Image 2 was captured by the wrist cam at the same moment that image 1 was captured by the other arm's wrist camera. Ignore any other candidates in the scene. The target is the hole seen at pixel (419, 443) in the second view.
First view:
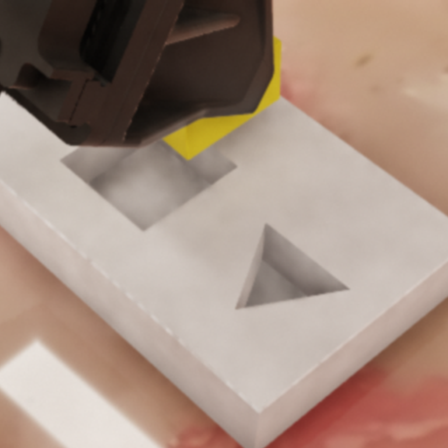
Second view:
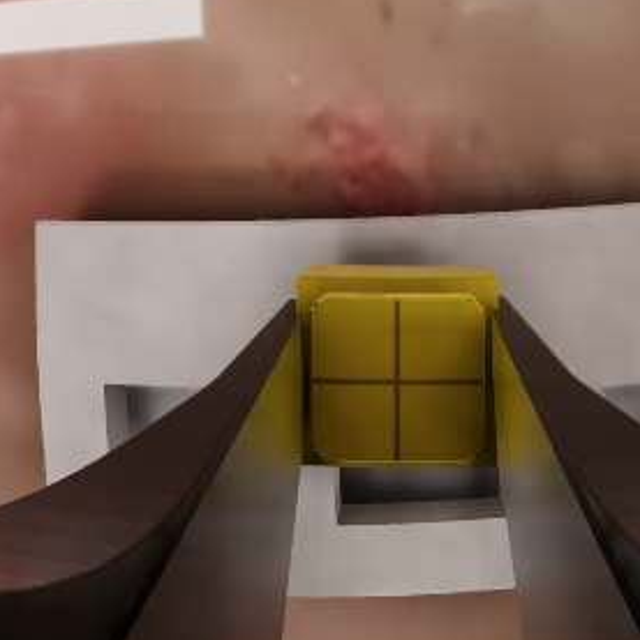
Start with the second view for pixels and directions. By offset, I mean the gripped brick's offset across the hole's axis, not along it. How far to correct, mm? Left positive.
-4.0 mm
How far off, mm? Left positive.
4.0 mm
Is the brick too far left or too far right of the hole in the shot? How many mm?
Left, 4.0 mm
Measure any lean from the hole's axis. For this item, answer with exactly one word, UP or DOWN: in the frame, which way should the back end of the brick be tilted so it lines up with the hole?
UP
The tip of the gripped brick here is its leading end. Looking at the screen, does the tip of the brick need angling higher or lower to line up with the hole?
Lower
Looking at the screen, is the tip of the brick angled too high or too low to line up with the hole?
Too high
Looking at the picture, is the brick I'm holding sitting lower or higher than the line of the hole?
higher
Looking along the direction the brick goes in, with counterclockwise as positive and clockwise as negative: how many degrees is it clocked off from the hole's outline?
-3°
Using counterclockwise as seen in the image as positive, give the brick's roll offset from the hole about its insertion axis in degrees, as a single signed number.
-3
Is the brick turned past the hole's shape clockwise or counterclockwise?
clockwise
